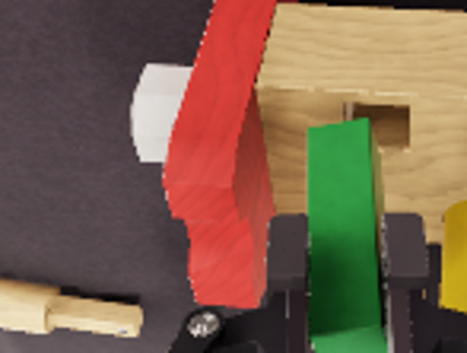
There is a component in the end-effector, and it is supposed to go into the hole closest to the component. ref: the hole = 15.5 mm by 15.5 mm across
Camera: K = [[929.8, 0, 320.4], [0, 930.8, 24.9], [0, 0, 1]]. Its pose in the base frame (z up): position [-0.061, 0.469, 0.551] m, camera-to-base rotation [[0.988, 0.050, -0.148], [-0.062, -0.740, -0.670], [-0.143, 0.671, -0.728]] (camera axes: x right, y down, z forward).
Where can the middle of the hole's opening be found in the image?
(377, 127)
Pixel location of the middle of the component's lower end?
(344, 140)
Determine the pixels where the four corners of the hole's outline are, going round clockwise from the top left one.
(344, 103), (409, 107), (409, 150), (346, 145)
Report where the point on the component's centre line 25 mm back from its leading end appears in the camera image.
(347, 228)
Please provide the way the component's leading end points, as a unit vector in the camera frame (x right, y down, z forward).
[-0.01, -0.67, 0.74]
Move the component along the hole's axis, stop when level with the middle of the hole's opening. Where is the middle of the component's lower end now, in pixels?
(347, 120)
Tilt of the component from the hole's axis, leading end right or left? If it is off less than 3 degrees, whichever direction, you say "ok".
Left
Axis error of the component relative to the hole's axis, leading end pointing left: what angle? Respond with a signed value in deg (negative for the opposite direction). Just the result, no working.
9
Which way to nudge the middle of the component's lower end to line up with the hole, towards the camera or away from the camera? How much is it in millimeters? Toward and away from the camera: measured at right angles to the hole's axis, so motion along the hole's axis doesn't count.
1 mm away
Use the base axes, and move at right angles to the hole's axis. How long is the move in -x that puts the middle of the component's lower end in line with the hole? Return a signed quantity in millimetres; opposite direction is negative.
-7
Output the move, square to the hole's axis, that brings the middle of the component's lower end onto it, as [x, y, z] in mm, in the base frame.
[7.2, -1.8, 0.0]
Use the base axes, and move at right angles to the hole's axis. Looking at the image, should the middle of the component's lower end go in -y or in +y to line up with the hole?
-y
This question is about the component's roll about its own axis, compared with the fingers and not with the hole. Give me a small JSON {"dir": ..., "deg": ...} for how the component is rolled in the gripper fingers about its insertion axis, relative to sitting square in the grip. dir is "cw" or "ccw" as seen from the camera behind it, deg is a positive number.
{"dir": "ccw", "deg": 13}
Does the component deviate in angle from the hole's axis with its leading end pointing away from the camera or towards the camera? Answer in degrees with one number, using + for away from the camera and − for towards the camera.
1
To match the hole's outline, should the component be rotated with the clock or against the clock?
with
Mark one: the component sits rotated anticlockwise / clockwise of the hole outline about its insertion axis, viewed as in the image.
anticlockwise
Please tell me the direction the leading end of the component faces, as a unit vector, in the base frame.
[-0.16, 0.00, -0.99]
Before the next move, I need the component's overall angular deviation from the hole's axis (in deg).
9
